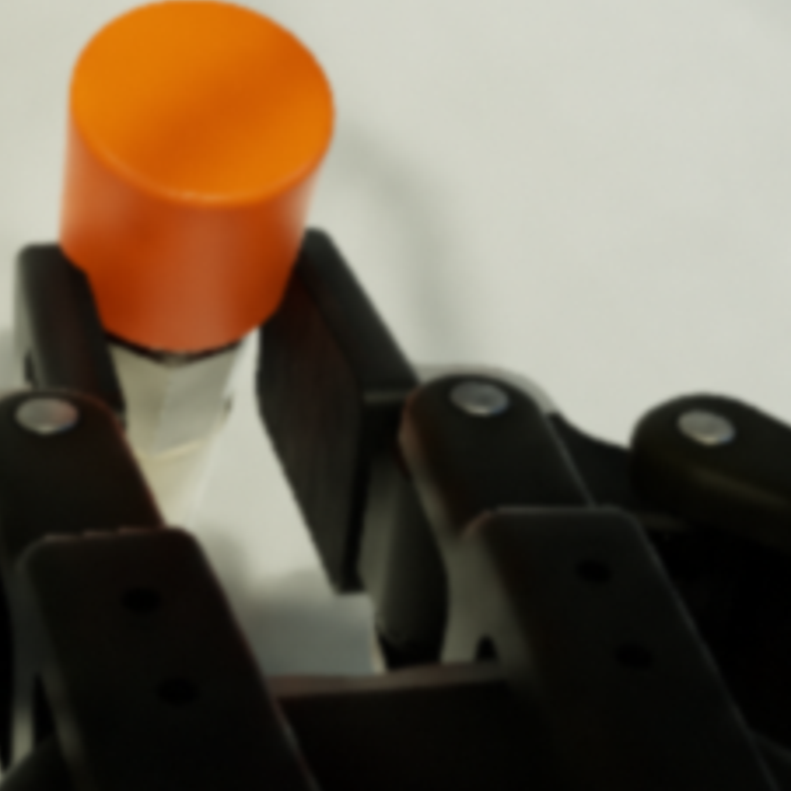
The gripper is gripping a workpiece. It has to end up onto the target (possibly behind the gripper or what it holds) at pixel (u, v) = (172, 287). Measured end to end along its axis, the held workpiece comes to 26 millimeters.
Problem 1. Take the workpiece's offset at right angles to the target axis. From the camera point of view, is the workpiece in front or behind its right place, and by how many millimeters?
Behind, 1.7 mm
